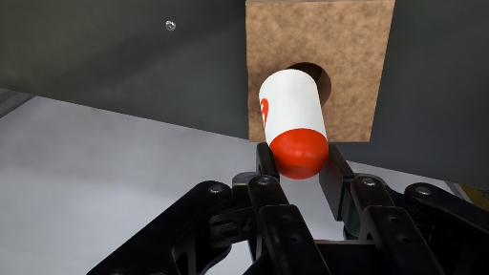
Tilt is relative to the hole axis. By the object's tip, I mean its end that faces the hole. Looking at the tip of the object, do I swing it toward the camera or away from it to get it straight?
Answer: Away
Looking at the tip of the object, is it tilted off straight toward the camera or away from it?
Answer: Toward
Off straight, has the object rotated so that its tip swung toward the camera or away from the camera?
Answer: Toward the camera
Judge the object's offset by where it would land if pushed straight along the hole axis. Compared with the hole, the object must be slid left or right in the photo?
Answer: Right
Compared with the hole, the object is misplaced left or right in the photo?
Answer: Left
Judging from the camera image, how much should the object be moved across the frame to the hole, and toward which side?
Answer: 9 mm toward the right
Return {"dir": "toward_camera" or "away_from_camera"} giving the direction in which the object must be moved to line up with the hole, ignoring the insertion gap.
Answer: {"dir": "away_from_camera"}
